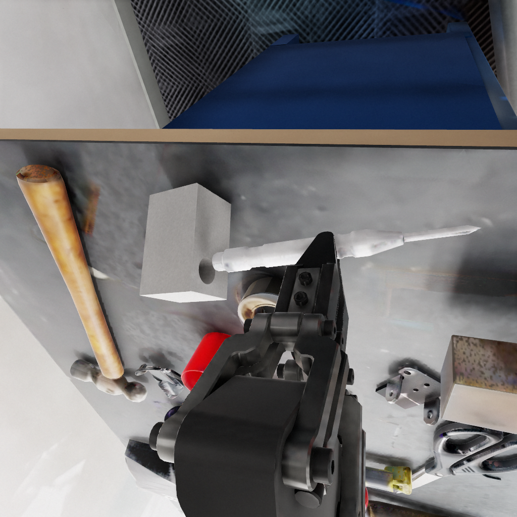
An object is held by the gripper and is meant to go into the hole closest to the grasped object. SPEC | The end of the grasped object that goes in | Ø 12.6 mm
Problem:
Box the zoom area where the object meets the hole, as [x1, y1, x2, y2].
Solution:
[170, 190, 300, 320]
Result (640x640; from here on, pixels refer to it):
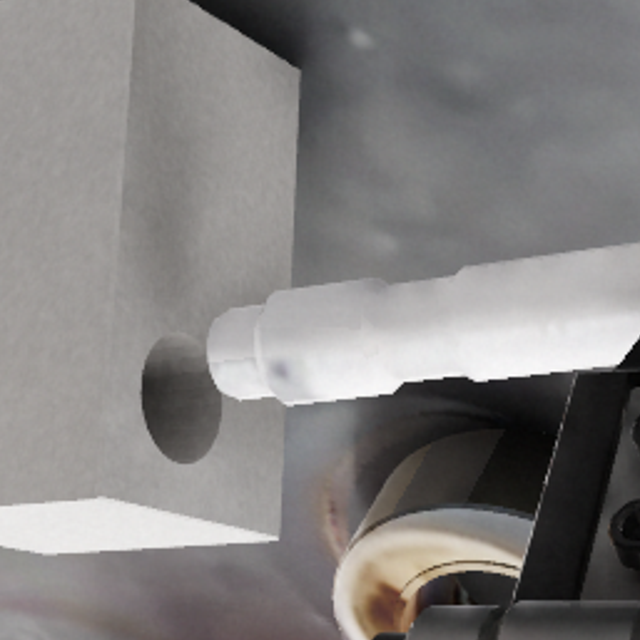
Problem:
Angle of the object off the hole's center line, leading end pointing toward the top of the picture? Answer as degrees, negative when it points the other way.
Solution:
-1
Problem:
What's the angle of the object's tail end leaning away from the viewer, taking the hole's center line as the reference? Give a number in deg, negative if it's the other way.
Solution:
10
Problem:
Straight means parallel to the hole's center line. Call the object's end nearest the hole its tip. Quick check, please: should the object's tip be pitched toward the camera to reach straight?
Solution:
No
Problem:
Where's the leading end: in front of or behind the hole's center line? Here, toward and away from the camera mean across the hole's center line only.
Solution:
In front
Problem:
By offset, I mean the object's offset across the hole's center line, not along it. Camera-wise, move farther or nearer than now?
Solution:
Farther
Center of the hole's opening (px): (182, 397)
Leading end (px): (222, 356)
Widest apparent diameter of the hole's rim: 133 px
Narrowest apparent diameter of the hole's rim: 80 px
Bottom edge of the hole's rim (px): (190, 464)
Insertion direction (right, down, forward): [-0.87, 0.10, 0.49]
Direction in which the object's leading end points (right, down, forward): [-0.94, 0.12, 0.33]
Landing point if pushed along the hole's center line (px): (167, 362)
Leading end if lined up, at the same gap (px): (236, 392)
